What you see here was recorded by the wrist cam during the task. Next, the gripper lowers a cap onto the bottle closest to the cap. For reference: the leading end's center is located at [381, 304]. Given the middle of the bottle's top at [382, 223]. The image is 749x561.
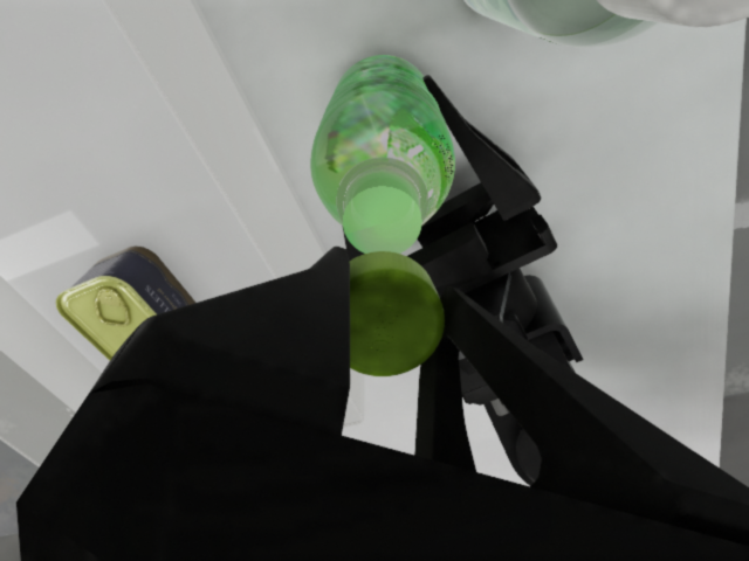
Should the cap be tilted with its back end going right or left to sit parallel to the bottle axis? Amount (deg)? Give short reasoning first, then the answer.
Leading end at [381, 304]
10 mm back along its center line: [384, 321]
If it were straight, that would be at [380, 328]
The difference has a component of 3.8 px right
At about 3.97 px/mm, that's 3.8 / 3.97 = 1.0 mm
Its back end leans asin(1.0 / 10) = 6° that way, so its leading end points left
Answer: 6° left

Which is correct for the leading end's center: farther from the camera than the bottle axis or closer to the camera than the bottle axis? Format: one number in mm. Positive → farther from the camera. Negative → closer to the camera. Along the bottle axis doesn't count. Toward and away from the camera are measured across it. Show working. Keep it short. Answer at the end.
Leading end at [381, 304], bottle at [382, 223]
Gap along the axis ≈ 32.9 mm
Pushed straight on, it lands at [382, 243]
Its miss has a component of 20.1 px farther from the camera
Scale that way ≈ 2.68 px/mm
Offset = 20.1 / 2.68 = 7.5 mm
Answer: 7.5

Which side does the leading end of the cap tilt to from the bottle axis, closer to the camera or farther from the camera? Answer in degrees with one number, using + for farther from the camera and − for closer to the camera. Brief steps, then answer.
Leading end at [381, 304]
10 mm back along its center line: [384, 321]
If it were straight, that would be at [380, 328]
The difference has a component of 6.7 px closer to the camera
At about 3.03 px/mm, that's 6.7 / 3.03 = 2.2 mm
Its back end leans asin(2.2 / 10) = 13° that way, so its leading end points farther from the camera
Answer: 13

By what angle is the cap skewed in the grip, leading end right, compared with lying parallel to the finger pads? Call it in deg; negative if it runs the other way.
-1
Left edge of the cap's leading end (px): [325, 305]
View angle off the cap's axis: 26°
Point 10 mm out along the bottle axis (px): [381, 238]
